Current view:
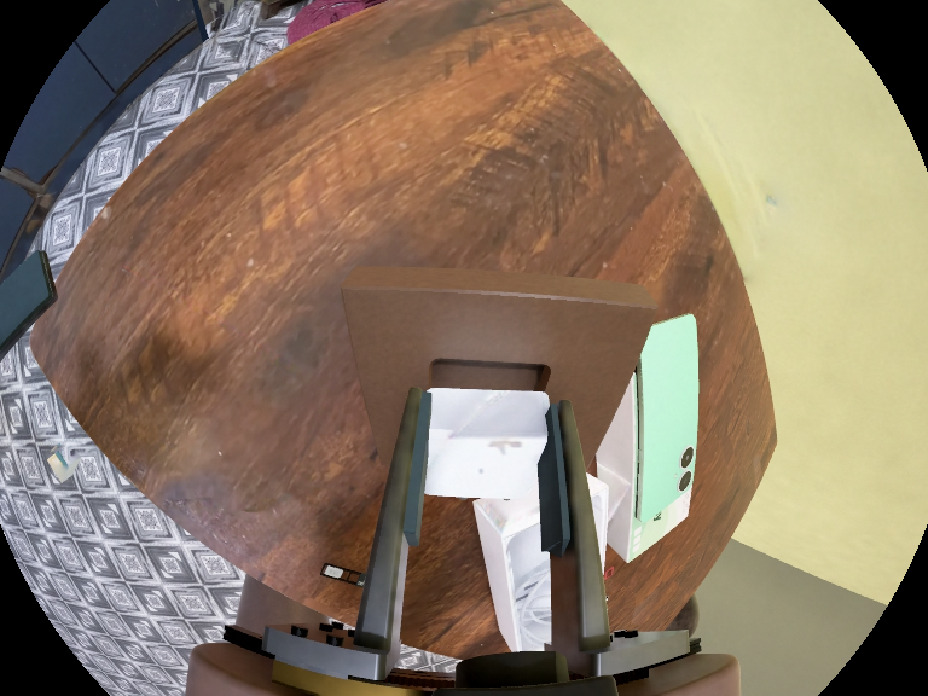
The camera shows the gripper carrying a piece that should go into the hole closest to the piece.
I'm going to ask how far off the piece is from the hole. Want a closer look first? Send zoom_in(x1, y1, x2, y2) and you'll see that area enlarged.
zoom_in(380, 260, 630, 510)
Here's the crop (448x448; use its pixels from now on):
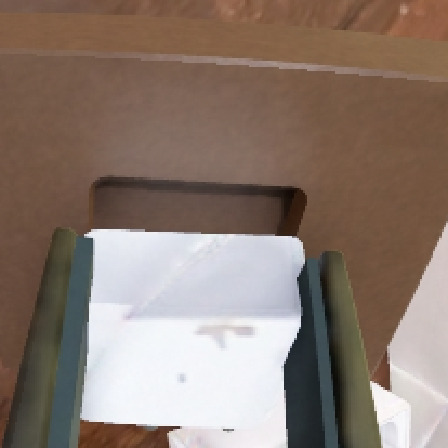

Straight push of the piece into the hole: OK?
Yes. It's lined up and straight, so guide it straight in.

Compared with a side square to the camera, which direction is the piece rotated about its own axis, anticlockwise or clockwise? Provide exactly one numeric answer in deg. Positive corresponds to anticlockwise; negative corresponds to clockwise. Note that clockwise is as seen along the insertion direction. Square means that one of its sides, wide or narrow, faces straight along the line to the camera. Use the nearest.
-1
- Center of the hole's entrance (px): (187, 258)
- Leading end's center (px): (182, 296)
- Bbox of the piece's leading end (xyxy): [72, 222, 300, 352]
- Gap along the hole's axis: 11.3 mm
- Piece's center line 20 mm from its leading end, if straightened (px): (179, 372)
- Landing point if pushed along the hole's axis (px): (184, 259)
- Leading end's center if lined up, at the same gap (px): (185, 295)
